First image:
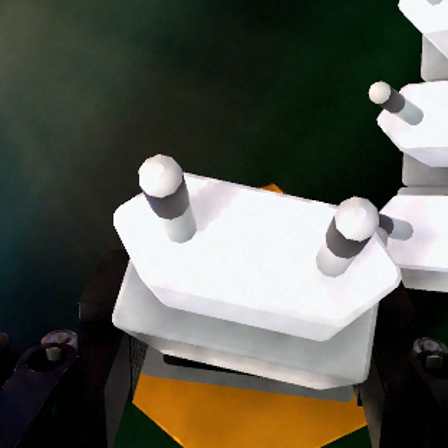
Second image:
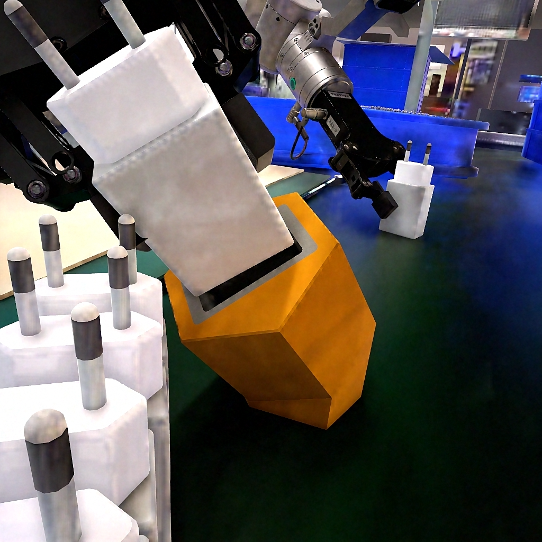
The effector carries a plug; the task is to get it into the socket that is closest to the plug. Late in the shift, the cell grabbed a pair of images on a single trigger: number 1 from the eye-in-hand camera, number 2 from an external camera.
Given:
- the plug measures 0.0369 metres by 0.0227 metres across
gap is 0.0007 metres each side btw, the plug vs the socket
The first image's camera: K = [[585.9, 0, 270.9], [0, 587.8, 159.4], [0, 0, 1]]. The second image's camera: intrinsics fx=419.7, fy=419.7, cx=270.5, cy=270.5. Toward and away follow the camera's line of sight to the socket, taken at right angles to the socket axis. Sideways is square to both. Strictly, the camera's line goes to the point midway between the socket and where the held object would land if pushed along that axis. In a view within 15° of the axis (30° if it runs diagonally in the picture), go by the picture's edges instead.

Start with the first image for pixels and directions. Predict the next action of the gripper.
Tilt the plug's back end 2 deg toward the top of the picture, pivoting on its leading end. Roll it 5 deg counterclockwise, as seen from its back end. Then slide it straight in.
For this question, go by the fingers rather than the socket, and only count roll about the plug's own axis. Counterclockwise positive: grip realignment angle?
+11°
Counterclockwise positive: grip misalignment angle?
-11°
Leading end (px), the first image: (252, 318)
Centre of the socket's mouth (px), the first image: (254, 319)
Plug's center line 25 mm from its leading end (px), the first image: (253, 300)
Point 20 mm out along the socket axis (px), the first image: (256, 302)
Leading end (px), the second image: (237, 251)
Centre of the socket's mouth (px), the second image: (242, 260)
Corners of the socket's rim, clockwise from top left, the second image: (189, 269), (277, 213), (304, 250), (204, 313)
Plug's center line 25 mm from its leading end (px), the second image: (199, 196)
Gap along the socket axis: 4 mm
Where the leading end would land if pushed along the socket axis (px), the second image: (243, 258)
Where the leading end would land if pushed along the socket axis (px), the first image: (252, 321)
